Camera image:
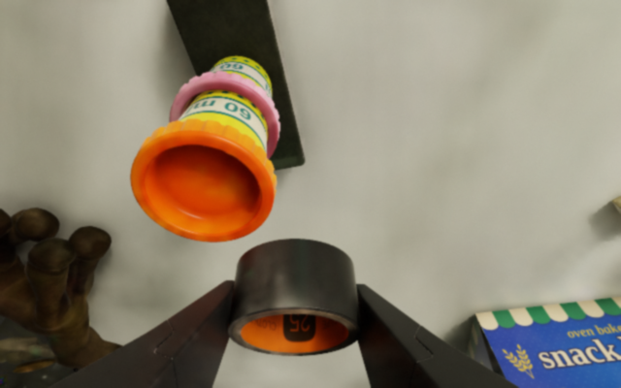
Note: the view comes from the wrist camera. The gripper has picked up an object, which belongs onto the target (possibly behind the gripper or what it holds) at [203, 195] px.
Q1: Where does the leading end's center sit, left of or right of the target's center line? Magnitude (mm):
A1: right, 38 mm
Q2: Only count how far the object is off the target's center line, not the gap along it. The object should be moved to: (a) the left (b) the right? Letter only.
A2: a
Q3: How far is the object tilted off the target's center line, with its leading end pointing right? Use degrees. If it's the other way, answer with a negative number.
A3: 0
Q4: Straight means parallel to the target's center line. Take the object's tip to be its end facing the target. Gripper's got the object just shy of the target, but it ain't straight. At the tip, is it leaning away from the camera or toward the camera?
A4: Toward
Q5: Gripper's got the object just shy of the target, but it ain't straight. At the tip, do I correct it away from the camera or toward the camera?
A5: Away
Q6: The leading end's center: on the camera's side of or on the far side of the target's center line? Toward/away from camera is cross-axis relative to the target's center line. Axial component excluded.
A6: far side
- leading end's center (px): (295, 270)
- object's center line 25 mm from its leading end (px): (293, 334)
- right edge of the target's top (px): (273, 205)
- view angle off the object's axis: 60°
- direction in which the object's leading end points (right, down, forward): [0.00, -0.74, 0.68]
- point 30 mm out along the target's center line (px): (180, 261)
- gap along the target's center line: 8 mm
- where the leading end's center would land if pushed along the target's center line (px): (295, 255)
